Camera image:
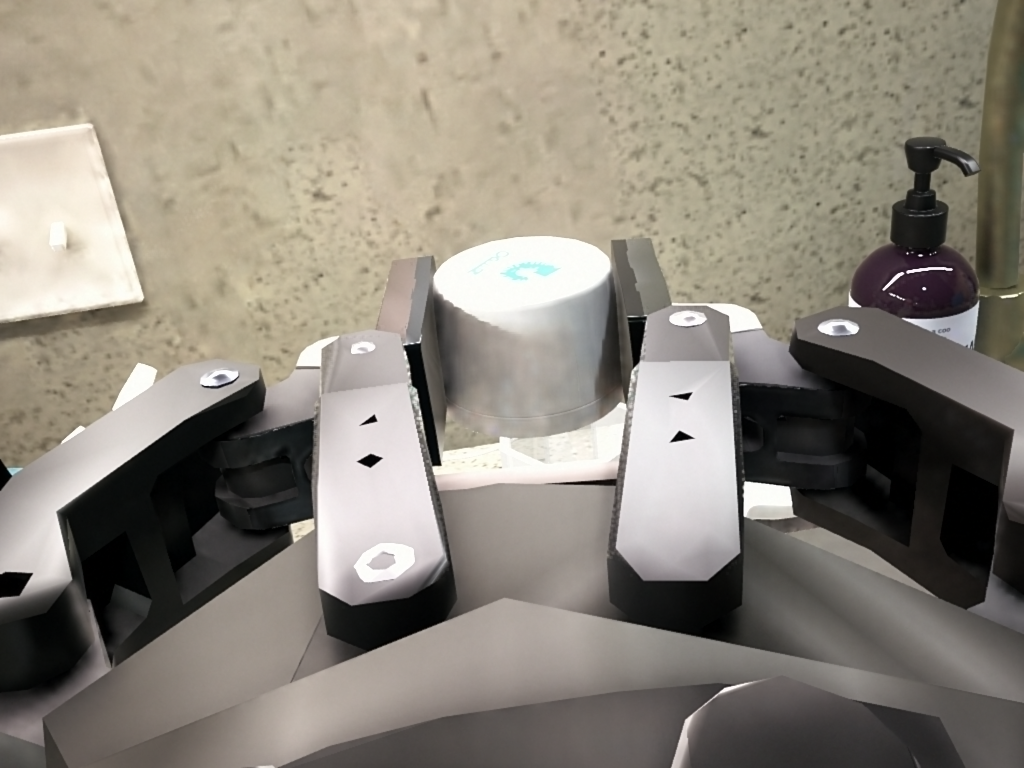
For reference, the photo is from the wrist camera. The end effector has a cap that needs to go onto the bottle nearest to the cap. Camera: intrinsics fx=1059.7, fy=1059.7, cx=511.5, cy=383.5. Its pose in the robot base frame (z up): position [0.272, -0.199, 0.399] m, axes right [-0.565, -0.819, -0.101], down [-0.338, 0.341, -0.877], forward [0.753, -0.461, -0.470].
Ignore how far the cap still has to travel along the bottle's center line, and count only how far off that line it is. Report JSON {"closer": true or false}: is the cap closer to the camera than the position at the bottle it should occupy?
{"closer": true}
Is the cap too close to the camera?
Yes.
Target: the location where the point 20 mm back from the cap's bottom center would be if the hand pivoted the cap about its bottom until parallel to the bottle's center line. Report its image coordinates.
(522, 285)
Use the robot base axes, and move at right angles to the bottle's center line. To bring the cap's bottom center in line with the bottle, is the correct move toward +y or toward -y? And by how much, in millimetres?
-y, 6 mm
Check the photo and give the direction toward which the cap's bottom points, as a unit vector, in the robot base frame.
[0.01, 0.00, -1.00]
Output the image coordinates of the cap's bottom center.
(533, 390)
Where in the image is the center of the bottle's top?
(569, 429)
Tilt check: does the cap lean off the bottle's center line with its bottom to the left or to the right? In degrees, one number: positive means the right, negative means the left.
0
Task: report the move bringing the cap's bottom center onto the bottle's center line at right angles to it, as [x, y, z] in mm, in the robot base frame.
[-1.5, -5.9, 0.0]
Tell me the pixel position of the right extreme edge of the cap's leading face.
(626, 381)
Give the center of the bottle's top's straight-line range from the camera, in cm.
19.2 cm
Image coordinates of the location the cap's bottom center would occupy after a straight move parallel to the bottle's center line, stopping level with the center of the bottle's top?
(538, 437)
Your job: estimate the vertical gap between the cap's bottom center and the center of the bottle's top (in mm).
10 mm
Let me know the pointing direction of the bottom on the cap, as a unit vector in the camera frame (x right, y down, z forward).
[0.10, 0.87, 0.48]
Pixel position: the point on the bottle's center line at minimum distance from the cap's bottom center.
(565, 381)
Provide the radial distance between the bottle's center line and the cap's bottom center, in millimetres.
6 mm
